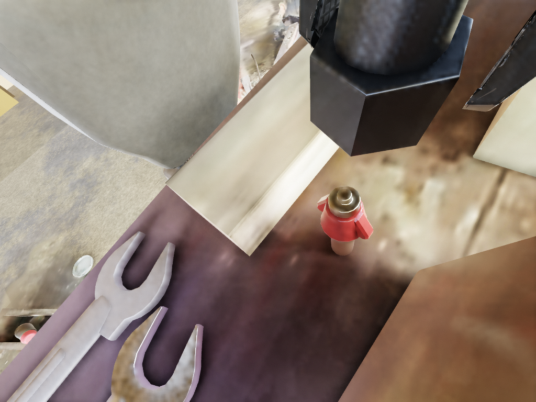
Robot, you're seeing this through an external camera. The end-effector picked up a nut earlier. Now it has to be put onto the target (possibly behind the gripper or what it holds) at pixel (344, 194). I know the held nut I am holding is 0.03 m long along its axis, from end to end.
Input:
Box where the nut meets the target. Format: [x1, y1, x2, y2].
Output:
[236, 0, 536, 300]
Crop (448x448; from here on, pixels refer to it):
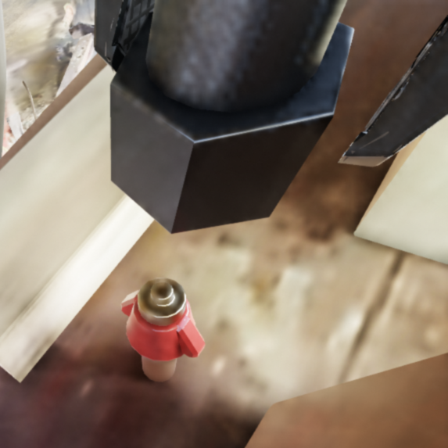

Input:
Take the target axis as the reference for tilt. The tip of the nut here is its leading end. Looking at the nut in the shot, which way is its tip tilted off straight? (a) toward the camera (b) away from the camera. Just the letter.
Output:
b

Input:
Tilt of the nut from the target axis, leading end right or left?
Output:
left

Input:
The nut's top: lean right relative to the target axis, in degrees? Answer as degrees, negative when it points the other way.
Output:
6

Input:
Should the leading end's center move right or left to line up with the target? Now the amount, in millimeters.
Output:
left, 4 mm

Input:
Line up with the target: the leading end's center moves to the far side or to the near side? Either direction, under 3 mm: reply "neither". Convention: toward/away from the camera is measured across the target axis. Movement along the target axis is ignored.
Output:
neither

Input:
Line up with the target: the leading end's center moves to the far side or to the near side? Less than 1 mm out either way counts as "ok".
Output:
near side

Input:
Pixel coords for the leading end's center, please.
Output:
[196, 166]

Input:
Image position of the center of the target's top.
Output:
[162, 289]

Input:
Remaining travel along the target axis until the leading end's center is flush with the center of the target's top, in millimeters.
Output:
33 mm

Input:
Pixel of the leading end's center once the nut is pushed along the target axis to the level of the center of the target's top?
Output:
[181, 285]

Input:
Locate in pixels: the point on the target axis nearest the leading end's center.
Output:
[167, 174]

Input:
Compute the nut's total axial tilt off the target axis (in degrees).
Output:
7 deg
